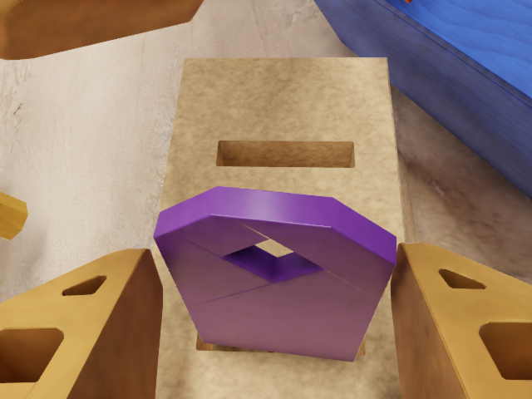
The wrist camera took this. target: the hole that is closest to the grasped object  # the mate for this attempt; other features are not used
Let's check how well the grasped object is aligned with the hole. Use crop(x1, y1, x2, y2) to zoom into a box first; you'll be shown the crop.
crop(60, 69, 390, 399)
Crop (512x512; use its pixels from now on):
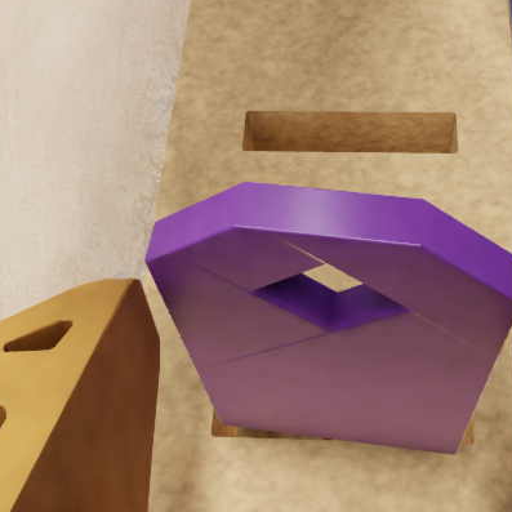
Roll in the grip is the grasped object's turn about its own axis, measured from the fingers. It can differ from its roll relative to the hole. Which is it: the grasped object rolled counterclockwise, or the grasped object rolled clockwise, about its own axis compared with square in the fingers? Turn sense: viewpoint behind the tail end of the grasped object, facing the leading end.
clockwise
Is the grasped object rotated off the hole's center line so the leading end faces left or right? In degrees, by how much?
left, 1°
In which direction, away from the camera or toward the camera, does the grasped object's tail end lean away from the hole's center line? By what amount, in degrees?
away, 1°
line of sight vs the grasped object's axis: 16°
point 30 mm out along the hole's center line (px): (337, 341)
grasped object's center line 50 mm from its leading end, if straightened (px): (328, 287)
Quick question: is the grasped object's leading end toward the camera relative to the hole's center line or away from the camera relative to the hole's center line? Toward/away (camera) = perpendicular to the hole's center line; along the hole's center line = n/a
toward
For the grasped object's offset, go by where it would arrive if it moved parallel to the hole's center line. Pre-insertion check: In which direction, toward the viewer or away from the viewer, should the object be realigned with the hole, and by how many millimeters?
Away from the viewer, 2 mm
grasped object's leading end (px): (338, 423)
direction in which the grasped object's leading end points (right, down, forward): [0.03, 0.52, 0.85]
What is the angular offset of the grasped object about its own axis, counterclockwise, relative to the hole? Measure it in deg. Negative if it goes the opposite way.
-5
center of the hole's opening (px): (342, 410)
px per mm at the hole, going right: 6.4
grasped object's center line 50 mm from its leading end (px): (332, 279)
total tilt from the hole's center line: 1°
